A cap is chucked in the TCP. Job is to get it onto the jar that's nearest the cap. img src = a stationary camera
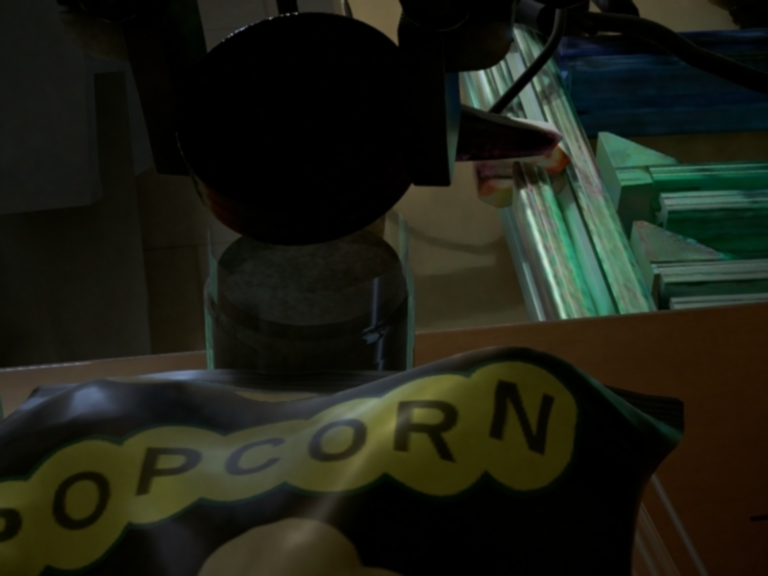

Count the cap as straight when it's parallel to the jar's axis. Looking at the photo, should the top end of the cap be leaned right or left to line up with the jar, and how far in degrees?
Right, 9°

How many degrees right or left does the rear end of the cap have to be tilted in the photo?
9° right.

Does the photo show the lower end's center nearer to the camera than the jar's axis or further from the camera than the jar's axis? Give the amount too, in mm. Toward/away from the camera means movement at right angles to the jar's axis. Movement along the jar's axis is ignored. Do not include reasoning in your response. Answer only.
1 mm nearer

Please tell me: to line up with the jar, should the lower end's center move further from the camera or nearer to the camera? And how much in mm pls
1 mm further

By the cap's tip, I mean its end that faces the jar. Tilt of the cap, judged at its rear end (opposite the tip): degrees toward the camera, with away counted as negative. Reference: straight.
22°

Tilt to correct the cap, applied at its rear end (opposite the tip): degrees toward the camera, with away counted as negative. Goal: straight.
-22°
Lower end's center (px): (307,146)
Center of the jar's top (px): (309,269)
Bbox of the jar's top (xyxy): [215, 218, 402, 325]
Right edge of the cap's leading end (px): (425,133)
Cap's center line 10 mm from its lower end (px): (297,113)
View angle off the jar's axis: 55 degrees
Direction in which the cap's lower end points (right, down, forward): [0.13, 0.53, 0.84]
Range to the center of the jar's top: 32.7 cm
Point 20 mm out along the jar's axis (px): (307,183)
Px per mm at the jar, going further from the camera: 2.9
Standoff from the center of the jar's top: 28 mm
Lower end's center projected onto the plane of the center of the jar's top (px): (309,271)
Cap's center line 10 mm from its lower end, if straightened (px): (306,99)
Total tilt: 24 degrees
